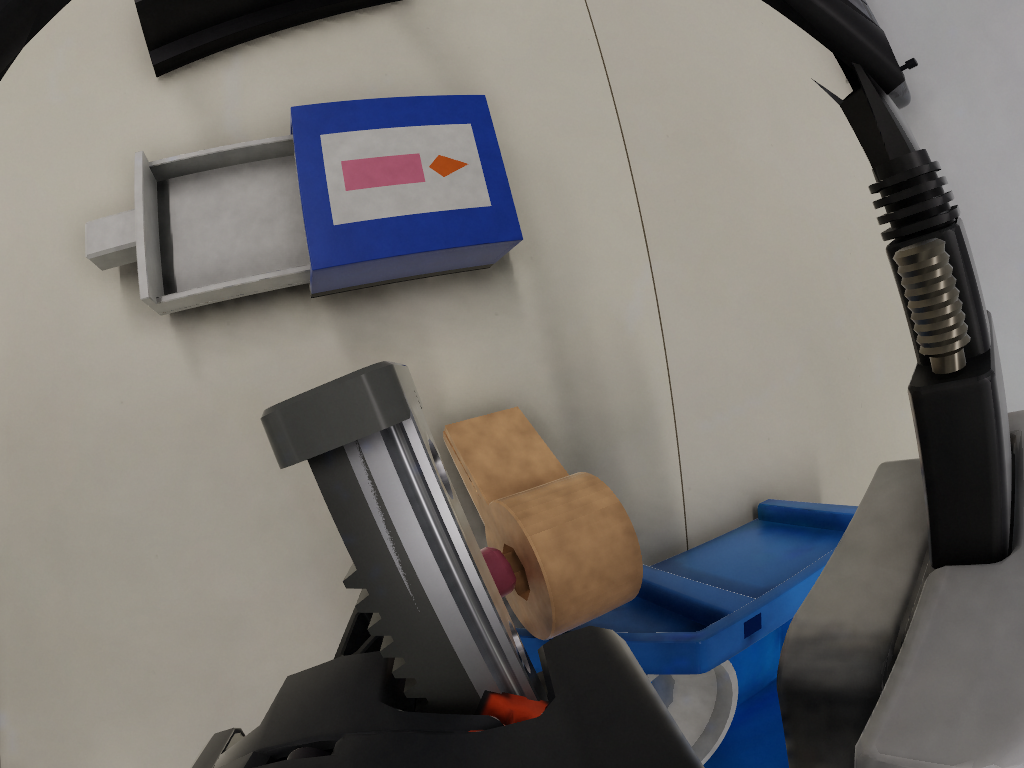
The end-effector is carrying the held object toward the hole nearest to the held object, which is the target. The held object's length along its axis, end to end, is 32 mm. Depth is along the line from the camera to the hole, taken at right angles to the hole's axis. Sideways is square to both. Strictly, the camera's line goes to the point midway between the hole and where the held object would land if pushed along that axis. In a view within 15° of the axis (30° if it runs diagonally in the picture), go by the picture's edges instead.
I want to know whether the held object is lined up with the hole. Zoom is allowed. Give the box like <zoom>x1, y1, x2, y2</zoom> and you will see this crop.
<zoom>480, 510, 600, 630</zoom>
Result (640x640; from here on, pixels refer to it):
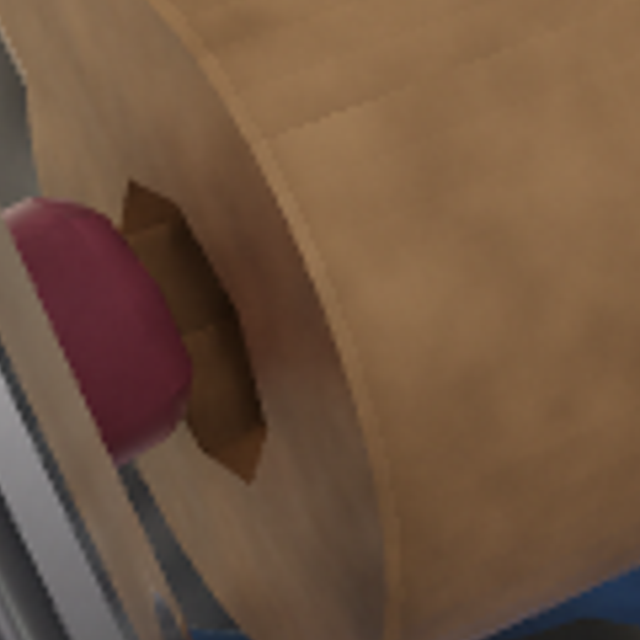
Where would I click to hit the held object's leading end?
[130, 300]
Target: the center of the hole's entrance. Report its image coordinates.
[189, 332]
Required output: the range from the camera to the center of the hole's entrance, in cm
14.2 cm
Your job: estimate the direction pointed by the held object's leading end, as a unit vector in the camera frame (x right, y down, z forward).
[0.83, -0.35, 0.44]
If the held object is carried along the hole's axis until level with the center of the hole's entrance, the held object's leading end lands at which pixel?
[179, 282]
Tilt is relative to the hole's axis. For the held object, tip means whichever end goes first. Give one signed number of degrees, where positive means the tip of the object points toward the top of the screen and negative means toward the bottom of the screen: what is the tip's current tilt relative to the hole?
9
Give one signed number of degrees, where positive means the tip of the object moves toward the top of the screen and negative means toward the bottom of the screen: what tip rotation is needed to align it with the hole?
-9
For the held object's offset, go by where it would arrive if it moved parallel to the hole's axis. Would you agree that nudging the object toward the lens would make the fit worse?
Yes
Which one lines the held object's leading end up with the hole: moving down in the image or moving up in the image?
Down
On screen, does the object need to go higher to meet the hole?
No
